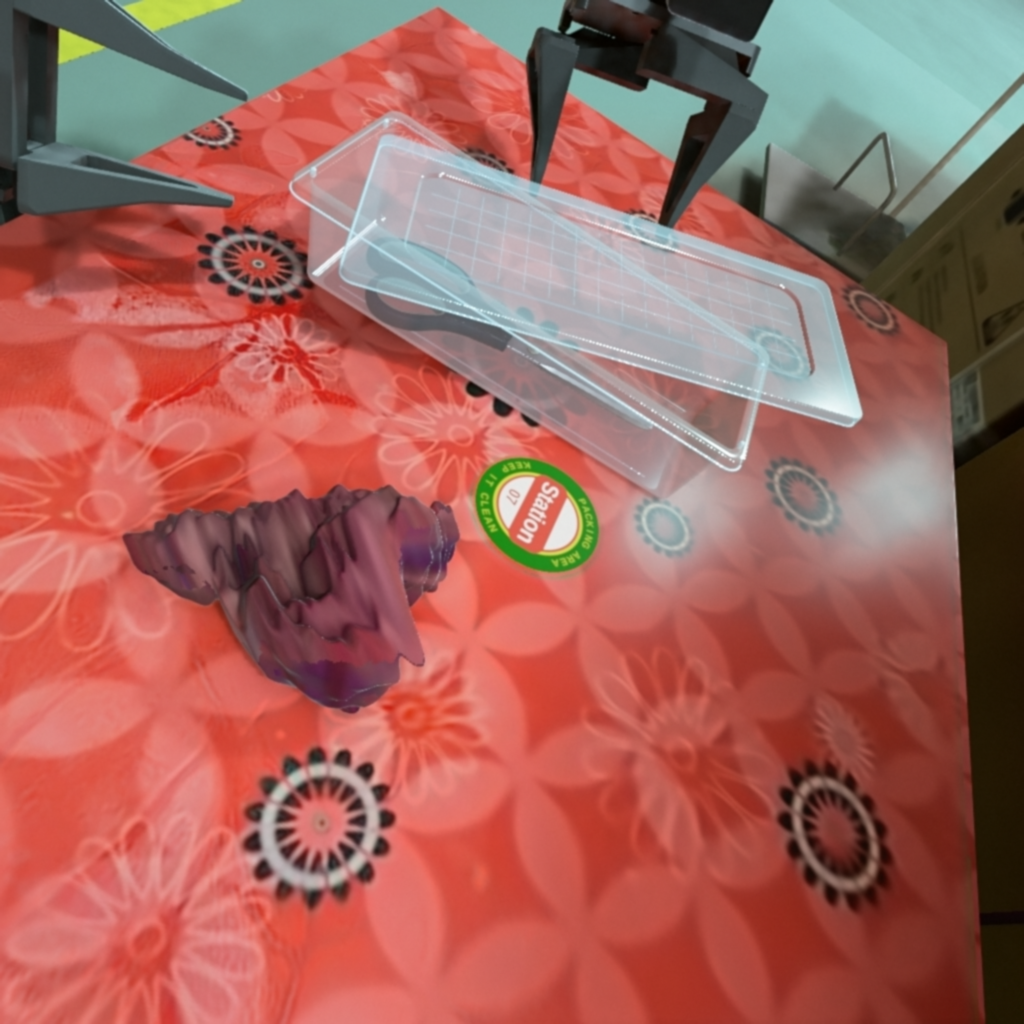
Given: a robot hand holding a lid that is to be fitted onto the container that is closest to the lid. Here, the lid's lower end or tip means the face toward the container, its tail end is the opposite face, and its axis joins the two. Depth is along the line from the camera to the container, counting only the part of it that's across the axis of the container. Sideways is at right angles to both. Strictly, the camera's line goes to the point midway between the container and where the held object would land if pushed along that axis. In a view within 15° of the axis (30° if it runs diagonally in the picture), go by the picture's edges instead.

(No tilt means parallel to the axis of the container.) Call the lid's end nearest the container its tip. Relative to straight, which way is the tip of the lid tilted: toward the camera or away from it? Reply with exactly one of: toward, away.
away
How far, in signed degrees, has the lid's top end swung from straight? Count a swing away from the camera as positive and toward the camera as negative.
-4°
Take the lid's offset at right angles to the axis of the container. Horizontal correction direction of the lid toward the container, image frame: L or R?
L
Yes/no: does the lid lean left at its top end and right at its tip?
yes
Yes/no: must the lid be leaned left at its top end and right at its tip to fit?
no
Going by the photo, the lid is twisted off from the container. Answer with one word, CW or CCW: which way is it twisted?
CCW
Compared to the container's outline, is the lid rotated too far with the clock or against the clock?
against
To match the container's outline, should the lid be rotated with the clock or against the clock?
with
